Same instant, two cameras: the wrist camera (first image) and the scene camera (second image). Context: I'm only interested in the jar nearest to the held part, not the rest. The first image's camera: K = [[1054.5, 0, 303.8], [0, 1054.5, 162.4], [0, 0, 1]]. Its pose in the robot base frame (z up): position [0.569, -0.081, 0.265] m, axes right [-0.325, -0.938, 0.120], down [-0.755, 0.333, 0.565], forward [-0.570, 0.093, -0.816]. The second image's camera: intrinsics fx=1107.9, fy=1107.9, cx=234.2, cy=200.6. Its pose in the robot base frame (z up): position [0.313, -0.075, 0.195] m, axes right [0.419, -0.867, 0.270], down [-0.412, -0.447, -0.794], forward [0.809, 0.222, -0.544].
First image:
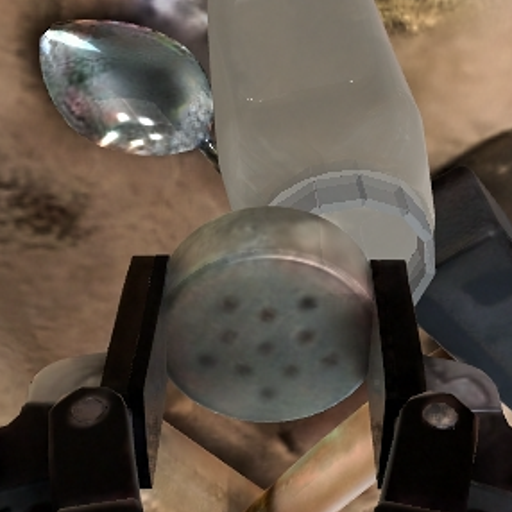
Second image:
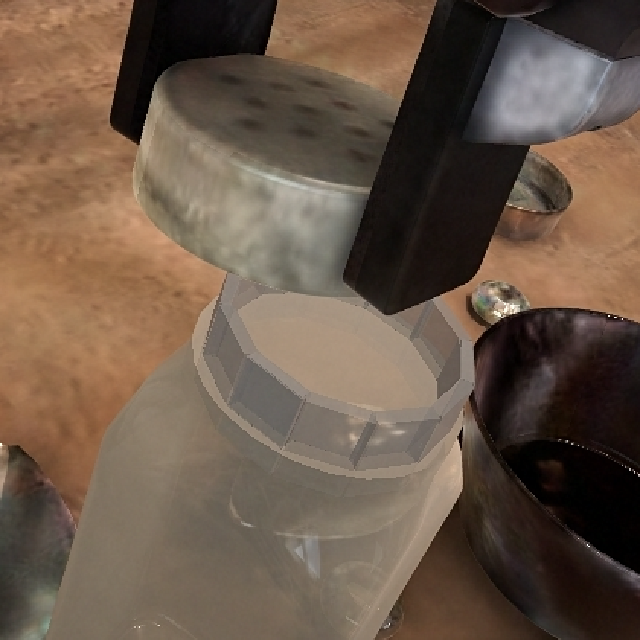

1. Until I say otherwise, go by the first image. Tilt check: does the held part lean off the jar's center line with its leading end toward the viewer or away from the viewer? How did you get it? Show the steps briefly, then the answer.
Leading end at (267, 291)
10 mm back along its center line: (267, 323)
If it were straight, that would be at (272, 327)
The difference has a component of 3.8 px toward the viewer
At about 3.97 px/mm, that's 3.8 / 3.97 = 1.0 mm
Its tail end leans asin(1.0 / 10) = 6° that way, so its leading end points away from the viewer
Answer: away
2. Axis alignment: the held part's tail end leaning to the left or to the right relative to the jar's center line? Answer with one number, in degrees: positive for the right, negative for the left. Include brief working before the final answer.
Leading end at (267, 291)
10 mm back along its center line: (267, 323)
If it were straight, that would be at (272, 327)
The difference has a component of 4.5 px to the left
At about 5.42 px/mm, that's 4.5 / 5.42 = 0.8 mm
Its tail end leans asin(0.8 / 10) = 5° that way, so its leading end points to the right
Answer: -5
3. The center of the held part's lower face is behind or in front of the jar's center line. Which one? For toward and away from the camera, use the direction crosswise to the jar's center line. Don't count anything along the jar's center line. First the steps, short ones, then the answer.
The first image: leading end at (267, 291), jar at (349, 270)
The second image: leading end at (276, 217), jar at (349, 322)
Let g be the gap along the axis, d the offset away from the first image's camera, and s the offset to the right in the first image
s ≈ -16.5 mm
In the first image it looks 0.2 mm out along the axis: 0.66 g + 0.75 d + 0.04 s = 0.2
In the second image it looks 9.0 mm out along the axis: 0.8 g - 0.57 d - 0.17 s = 9.0
Solving: g = 5.3 mm, d = -3.5 mm
Answer: in front
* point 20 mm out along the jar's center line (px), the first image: (366, 341)
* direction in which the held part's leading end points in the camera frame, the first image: [-0.02, -0.50, 0.87]
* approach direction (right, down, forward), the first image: [-0.12, -0.56, 0.82]
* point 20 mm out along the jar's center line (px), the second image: (403, 201)
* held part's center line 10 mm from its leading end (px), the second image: (297, 152)
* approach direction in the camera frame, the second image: [-0.27, 0.79, 0.54]
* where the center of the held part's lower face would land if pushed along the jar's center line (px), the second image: (265, 246)
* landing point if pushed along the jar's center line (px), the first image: (265, 273)
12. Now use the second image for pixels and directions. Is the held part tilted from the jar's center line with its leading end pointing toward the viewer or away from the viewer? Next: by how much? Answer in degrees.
7 degrees toward
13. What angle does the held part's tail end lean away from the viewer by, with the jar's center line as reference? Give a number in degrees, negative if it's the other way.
7
